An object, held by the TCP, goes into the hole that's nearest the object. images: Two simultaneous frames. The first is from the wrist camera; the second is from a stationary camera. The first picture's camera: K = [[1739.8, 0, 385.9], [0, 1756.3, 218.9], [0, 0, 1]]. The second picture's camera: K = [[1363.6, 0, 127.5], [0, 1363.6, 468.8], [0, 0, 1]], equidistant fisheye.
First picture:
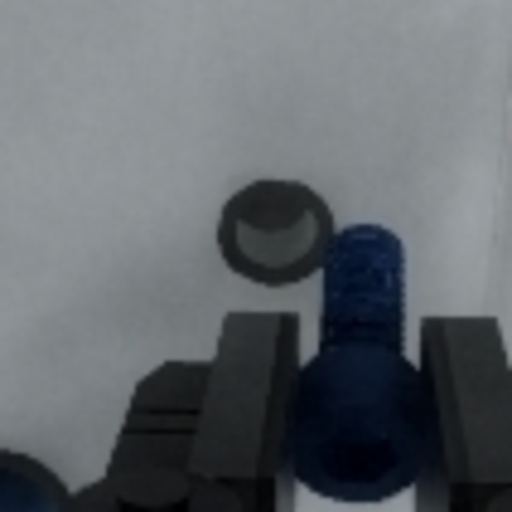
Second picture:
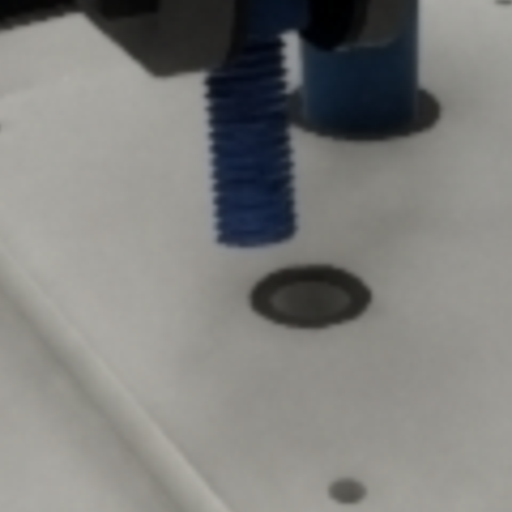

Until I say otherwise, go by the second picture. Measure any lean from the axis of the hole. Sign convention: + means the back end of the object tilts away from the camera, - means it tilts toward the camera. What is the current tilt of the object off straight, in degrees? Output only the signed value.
+16
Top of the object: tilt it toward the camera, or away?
Toward
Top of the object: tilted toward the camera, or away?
Away
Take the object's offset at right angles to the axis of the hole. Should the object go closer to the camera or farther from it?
Farther
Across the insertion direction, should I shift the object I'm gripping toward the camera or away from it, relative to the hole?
I should shift it away from the camera.
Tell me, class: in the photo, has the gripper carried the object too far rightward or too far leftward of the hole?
It has carried it too far leftward.
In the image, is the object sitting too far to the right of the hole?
No
